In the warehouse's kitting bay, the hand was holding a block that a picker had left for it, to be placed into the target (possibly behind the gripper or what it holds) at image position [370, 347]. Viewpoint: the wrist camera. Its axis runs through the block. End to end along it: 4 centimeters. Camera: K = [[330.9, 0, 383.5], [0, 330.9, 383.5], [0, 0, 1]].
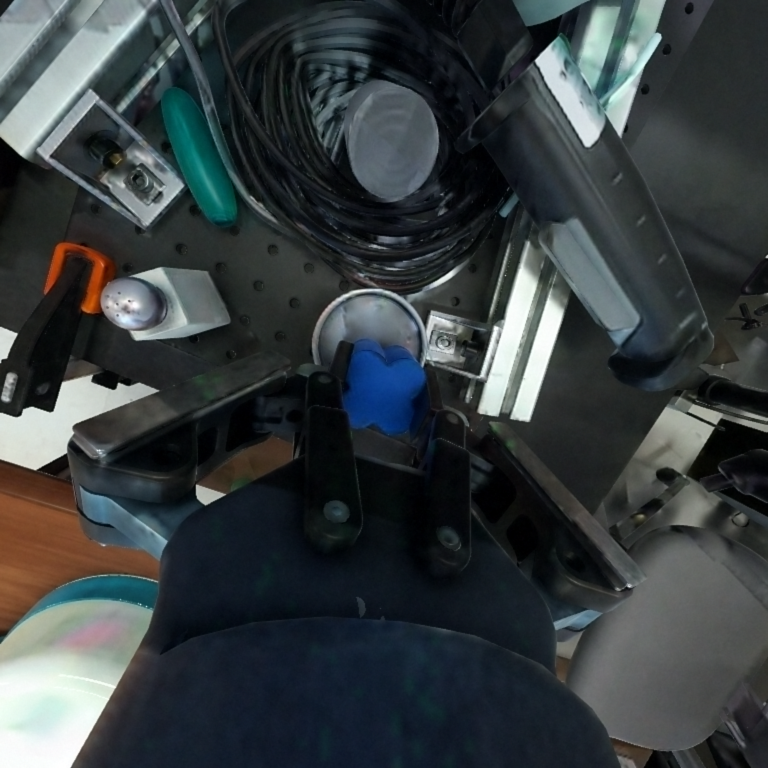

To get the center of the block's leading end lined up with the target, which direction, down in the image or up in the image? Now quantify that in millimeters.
14.6 mm up
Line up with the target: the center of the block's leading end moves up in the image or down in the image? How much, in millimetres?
14.6 mm up
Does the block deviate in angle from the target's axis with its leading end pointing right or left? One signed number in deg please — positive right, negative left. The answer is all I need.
2.9
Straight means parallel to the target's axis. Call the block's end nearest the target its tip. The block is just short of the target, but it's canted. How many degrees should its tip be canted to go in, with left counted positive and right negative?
+2.9°
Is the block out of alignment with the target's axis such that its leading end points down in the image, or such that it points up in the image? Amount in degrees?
0.8° up
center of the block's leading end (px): (377, 373)
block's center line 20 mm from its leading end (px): (378, 382)
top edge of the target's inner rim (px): (370, 294)
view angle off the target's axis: 9.0°
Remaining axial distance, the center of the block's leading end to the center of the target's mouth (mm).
Unclear from nearly end-on: about 0 to 13 mm. A look from the side would help.
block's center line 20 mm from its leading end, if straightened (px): (380, 382)
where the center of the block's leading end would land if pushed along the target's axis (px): (376, 373)
